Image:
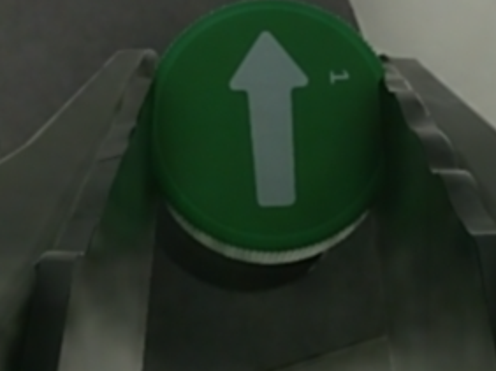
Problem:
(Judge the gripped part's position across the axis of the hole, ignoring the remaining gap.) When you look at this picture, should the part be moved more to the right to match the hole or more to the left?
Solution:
right
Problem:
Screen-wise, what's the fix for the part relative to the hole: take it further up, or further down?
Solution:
Take it further up on the screen.
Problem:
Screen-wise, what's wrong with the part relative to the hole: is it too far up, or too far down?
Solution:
It's too far down on the screen.
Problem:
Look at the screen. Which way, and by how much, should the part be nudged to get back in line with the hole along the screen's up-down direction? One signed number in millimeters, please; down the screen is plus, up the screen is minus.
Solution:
-2 mm
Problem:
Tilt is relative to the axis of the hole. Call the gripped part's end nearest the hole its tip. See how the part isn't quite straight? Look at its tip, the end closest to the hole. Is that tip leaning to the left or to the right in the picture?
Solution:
Right
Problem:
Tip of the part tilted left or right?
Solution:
Right
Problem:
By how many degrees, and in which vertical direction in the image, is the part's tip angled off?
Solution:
6.7° up
